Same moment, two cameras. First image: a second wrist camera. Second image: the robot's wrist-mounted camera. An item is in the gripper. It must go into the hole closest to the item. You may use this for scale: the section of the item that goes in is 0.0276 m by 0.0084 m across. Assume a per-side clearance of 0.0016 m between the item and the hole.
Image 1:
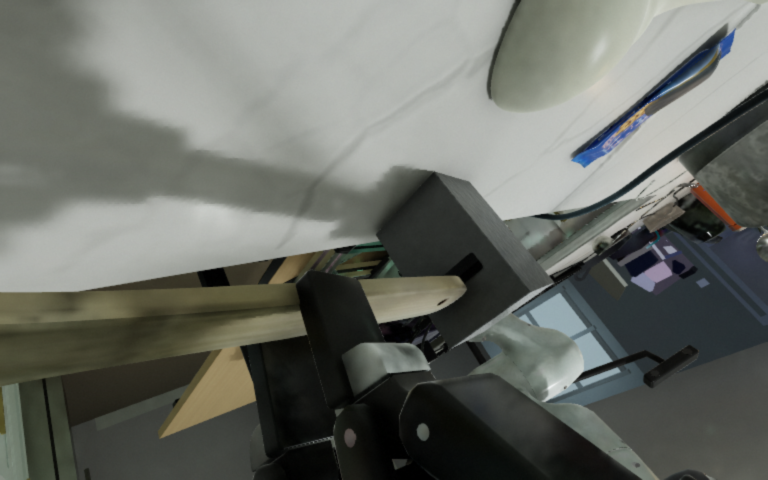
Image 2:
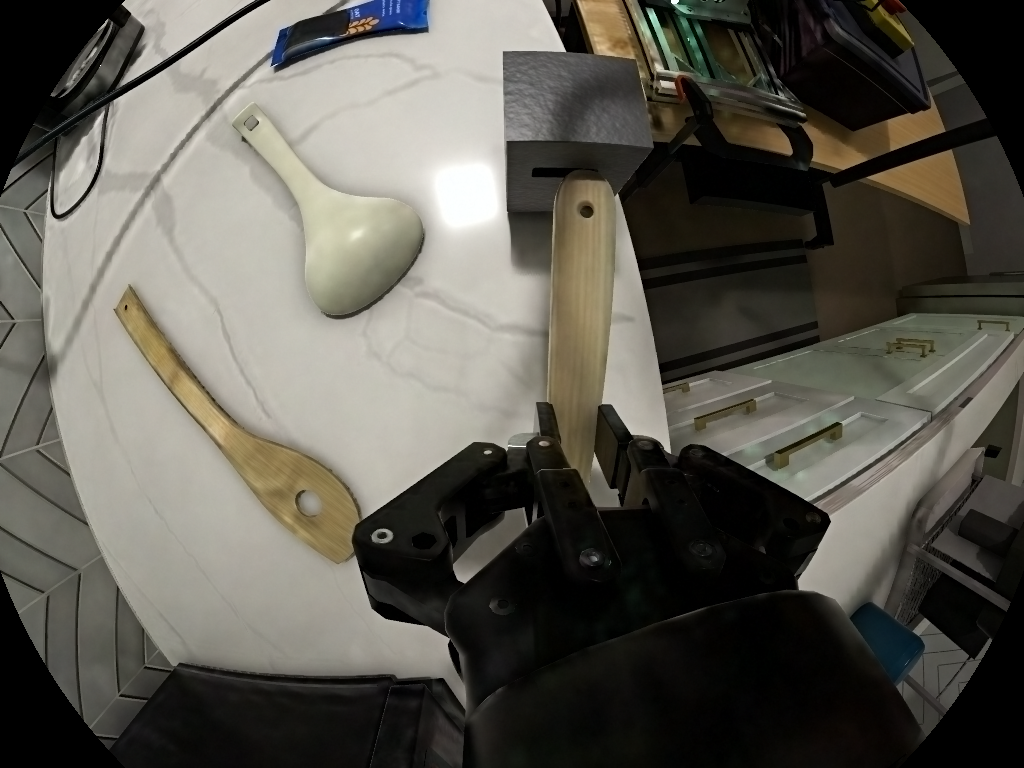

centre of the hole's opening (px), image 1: (458, 275)
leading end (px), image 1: (453, 294)
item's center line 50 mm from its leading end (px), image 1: (410, 297)
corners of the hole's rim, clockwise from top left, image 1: (435, 282), (471, 251), (484, 267), (446, 298)
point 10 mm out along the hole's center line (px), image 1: (450, 276)
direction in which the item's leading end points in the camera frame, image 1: [0.56, 0.09, 0.82]
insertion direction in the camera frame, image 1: [0.61, 0.00, 0.79]
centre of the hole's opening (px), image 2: (564, 172)
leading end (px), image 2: (586, 171)
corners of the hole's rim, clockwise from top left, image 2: (532, 167), (599, 169), (594, 178), (531, 177)
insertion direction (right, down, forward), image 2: [-0.04, -0.99, -0.13]
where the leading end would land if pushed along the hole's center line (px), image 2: (585, 167)
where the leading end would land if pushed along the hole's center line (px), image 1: (455, 293)
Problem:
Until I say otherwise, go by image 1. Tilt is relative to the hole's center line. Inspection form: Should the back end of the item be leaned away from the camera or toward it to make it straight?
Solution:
The back end should be leaned 5° away from the camera.
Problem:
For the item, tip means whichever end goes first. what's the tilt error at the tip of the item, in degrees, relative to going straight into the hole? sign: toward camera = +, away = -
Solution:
-5°
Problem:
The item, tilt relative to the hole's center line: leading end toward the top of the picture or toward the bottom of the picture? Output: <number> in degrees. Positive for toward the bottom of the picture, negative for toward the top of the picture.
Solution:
4
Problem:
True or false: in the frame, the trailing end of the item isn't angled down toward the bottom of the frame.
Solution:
True
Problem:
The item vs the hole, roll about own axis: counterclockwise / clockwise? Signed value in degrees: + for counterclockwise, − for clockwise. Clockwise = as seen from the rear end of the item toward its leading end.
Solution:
-1
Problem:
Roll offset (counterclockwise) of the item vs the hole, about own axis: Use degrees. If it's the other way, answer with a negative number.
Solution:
-1
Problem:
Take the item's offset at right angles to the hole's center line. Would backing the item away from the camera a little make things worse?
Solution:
Yes
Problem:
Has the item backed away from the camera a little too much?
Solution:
Yes
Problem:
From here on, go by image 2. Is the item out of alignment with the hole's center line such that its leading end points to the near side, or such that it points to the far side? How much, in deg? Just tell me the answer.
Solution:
near side, 1°
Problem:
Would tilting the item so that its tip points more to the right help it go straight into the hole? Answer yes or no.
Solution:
no
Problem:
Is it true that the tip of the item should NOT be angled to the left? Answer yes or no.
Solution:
no
